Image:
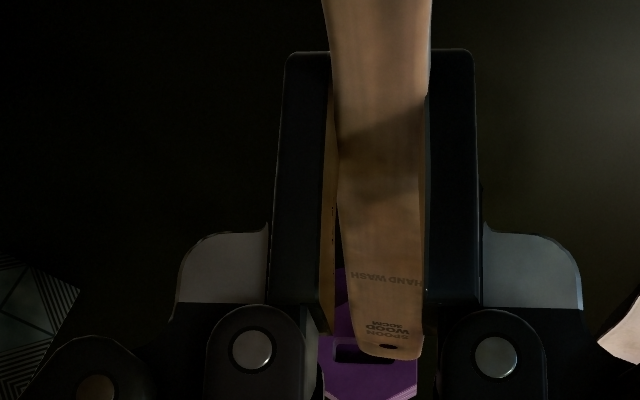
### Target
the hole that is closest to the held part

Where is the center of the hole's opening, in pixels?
(363, 350)
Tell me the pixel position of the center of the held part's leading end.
(390, 348)
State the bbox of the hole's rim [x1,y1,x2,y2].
[332, 337, 395, 364]
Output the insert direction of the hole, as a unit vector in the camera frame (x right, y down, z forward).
[0.11, 0.39, 0.92]
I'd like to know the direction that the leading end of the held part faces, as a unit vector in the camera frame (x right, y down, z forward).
[0.10, 0.39, 0.91]
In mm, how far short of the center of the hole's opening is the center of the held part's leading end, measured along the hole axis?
Hard to tell from nearly end-on: probably 10 to 38 mm. A look from the side would help.
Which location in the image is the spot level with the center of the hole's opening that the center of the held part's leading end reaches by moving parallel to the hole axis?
(391, 356)
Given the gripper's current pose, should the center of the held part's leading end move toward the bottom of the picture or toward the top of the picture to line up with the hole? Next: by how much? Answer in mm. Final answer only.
2 mm up
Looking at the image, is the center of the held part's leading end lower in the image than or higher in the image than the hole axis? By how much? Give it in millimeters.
2 mm lower
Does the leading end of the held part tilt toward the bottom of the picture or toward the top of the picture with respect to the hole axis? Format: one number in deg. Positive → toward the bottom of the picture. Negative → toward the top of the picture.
0
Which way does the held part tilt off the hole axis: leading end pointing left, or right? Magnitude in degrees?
1° left
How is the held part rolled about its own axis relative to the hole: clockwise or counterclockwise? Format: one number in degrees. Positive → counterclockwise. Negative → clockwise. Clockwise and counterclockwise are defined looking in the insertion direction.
-6
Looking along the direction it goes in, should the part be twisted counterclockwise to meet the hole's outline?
Yes.
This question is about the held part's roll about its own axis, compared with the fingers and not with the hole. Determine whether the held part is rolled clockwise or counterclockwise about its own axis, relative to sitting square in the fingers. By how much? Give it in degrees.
6° clockwise
